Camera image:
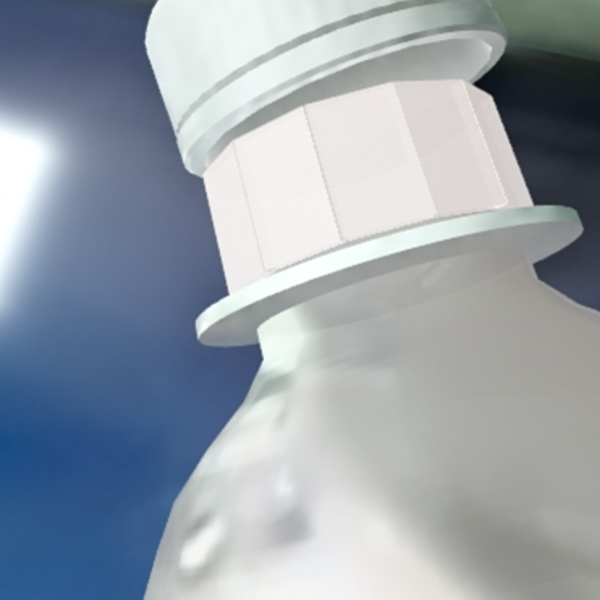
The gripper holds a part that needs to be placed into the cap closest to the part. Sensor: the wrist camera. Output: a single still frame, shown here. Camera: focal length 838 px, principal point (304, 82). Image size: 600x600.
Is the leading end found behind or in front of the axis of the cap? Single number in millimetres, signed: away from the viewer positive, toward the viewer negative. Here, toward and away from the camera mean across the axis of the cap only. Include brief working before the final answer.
Leading end at (348, 147), cap at (350, 111)
Gap along the axis ≈ 3.8 mm
Pushed straight in, it lands at (336, 116)
Its miss has a component of 0.8 px toward the viewer
Scale that way ≈ 2.07 px/mm
Offset = 0.8 / 2.07 = 0.4 mm
Answer: -0.4
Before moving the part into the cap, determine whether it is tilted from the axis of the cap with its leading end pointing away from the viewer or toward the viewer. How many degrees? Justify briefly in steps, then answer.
If it were straight, the part would be seen about 79° from end-on
It's seen about 72° from end-on
Its tail end leans 79 - 72 = 7° toward the viewer, so its leading end points away from the viewer
Answer: 7 deg away
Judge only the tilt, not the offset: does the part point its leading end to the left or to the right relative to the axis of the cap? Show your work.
Leading end at (348, 147)
30 mm back along its center line: (433, 427)
If it were straight, that would be at (458, 416)
The difference has a component of 26.8 px to the left
At about 10.01 px/mm, that's 26.8 / 10.01 = 2.7 mm
Its tail end leans asin(2.7 / 30) = 5° that way, so its leading end points to the right
Answer: Right
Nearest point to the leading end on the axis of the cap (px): (362, 142)
